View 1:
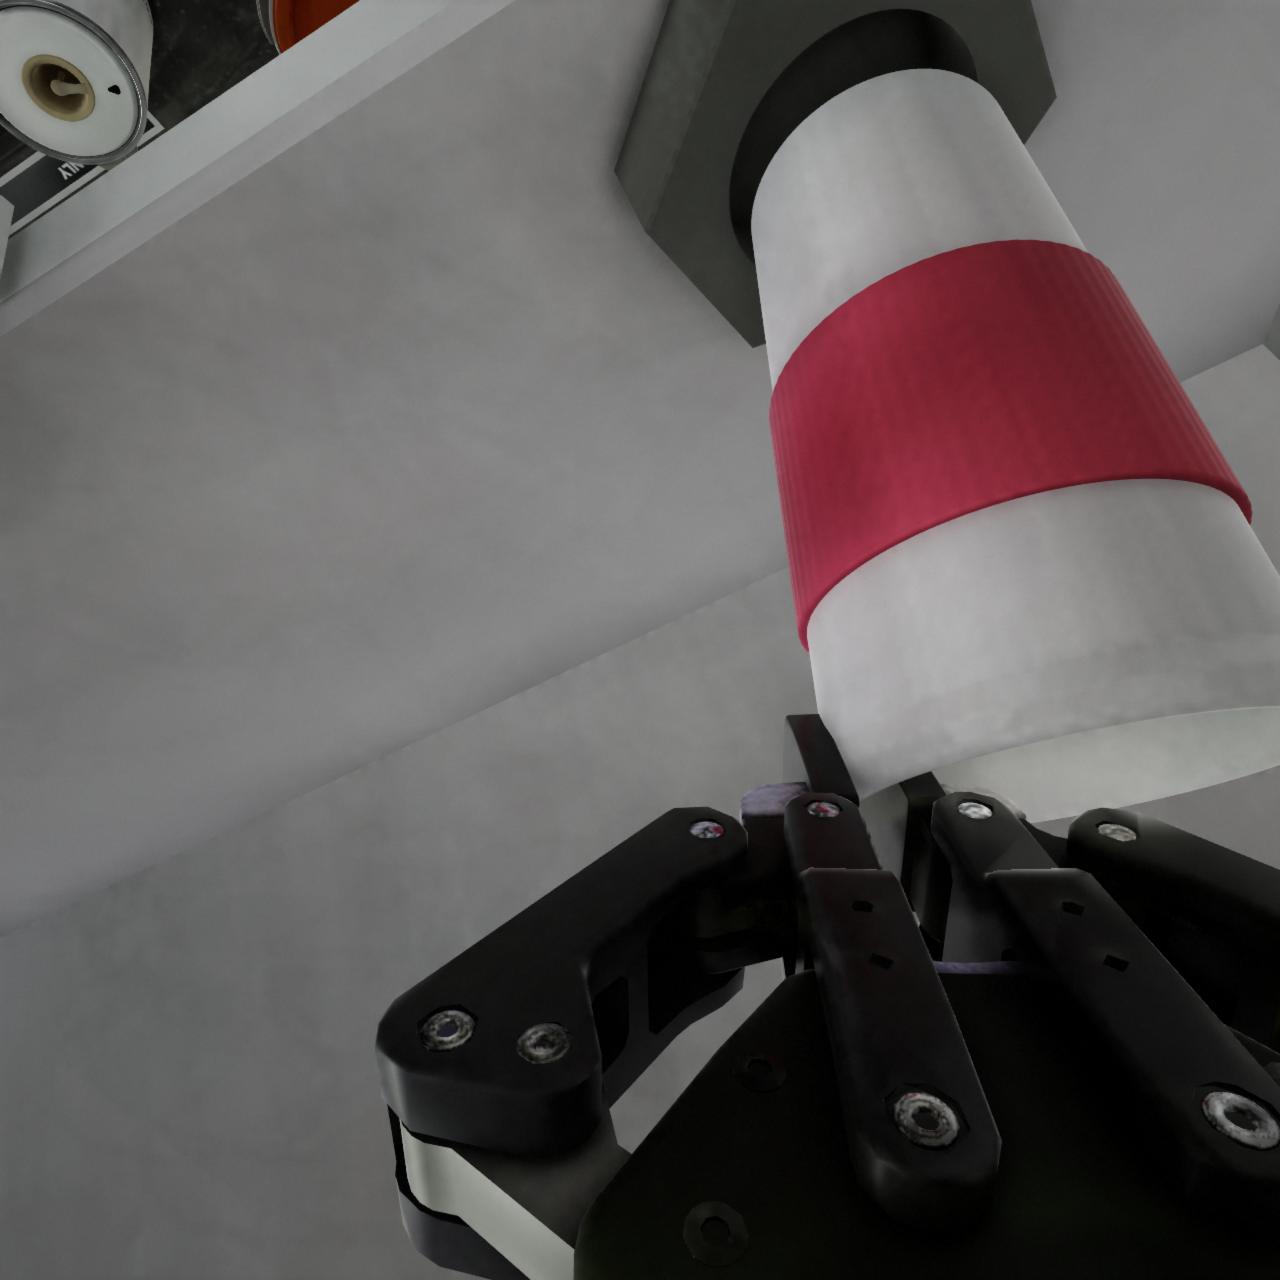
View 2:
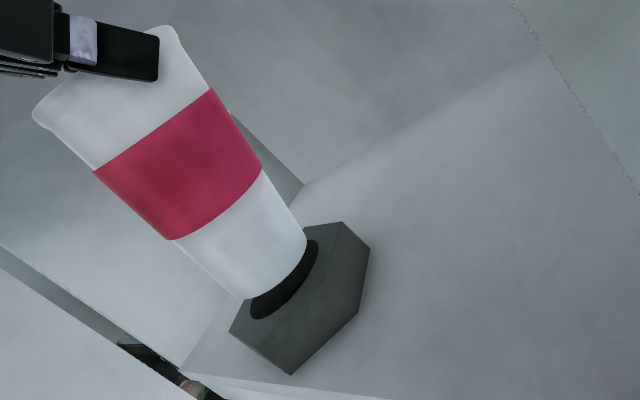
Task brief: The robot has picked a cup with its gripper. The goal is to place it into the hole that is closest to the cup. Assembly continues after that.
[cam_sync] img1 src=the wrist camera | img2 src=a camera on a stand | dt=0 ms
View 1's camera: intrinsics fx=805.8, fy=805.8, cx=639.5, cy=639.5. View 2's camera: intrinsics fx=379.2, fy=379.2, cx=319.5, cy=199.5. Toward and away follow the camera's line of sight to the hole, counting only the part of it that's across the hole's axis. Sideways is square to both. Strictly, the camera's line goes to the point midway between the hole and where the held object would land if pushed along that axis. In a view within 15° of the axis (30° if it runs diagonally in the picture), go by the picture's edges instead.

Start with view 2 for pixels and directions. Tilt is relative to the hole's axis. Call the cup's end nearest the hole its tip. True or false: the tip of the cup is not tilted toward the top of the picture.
True
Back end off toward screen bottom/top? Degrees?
Toward screen top, 8.1°
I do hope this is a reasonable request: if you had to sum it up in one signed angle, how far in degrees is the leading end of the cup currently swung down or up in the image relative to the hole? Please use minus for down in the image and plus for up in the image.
-8.1°
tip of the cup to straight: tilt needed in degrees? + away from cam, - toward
-9.7°
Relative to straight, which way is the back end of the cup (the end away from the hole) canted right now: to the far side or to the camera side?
Camera side
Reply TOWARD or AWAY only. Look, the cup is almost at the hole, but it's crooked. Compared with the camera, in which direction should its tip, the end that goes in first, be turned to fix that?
TOWARD
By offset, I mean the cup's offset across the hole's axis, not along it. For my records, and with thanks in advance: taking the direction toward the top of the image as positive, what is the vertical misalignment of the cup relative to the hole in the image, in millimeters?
+0.8 mm
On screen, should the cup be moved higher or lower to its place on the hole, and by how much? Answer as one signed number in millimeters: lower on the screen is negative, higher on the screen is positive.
-0.8 mm
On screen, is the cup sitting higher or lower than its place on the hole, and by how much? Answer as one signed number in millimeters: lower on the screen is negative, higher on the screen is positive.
+0.8 mm
